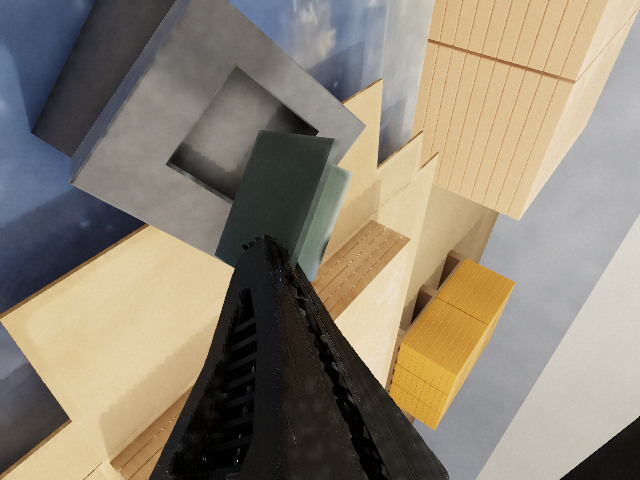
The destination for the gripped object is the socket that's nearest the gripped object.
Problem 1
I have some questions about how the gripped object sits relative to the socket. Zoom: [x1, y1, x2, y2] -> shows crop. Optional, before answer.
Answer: [0, 0, 380, 380]
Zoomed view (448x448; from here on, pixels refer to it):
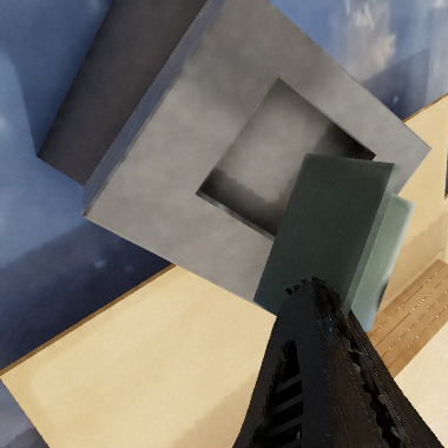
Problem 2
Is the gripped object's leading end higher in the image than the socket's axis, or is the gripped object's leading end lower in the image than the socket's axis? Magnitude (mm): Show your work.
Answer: Leading end at x=338, y=248, socket at x=290, y=173
Gap along the axis ≈ 30.2 mm
Pushed straight in, it lands at x=308, y=216
Its miss has a component of 45.4 px toward the bottom of the picture
Scale that way ≈ 2.78 px/mm
Offset = 45.4 / 2.78 = 16.3 mm
Answer: 16.3 mm lower
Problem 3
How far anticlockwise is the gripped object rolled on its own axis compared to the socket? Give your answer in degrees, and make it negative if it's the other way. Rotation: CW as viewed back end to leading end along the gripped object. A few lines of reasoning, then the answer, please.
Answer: Across its leading end, its midline runs from x=313, y=316 to x=363, y=180
Matched to the socket, that would run from x=302, y=312 to x=373, y=186
So it's rolled about 11° anticlockwise
Answer: 11
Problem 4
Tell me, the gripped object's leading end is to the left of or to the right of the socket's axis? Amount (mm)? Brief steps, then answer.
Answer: Leading end at x=338, y=248, socket at x=290, y=173
Gap along the axis ≈ 30.2 mm
Pushed straight in, it lands at x=308, y=216
Its miss has a component of 15.5 px to the right
Scale that way ≈ 2.82 px/mm
Offset = 15.5 / 2.82 = 5.5 mm
Answer: 5.5 mm right
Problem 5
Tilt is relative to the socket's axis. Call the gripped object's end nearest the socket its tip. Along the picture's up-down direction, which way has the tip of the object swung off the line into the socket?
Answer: Downward
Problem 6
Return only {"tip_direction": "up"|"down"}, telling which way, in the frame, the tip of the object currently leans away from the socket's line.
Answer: {"tip_direction": "down"}
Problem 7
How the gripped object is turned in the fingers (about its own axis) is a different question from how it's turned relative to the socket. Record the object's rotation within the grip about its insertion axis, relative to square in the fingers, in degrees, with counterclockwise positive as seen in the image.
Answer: -2°
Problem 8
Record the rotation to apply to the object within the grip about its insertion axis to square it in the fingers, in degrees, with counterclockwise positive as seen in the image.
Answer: +2°
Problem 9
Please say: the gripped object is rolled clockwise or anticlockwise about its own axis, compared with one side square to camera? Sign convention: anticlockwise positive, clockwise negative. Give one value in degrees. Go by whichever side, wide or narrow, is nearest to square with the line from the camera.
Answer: 0
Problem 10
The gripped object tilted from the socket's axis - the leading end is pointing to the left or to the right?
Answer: left
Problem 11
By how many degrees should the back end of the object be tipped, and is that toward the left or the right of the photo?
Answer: 11°, toward the left.
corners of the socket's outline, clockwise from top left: x=278, y=73, x=376, y=154, x=300, y=258, x=194, y=194
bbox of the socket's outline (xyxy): [194, 73, 376, 258]
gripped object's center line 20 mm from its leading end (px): x=374, y=262
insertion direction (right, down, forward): [-0.40, -0.42, 0.81]
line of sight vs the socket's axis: 22°
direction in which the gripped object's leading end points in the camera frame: [-0.57, -0.24, 0.79]
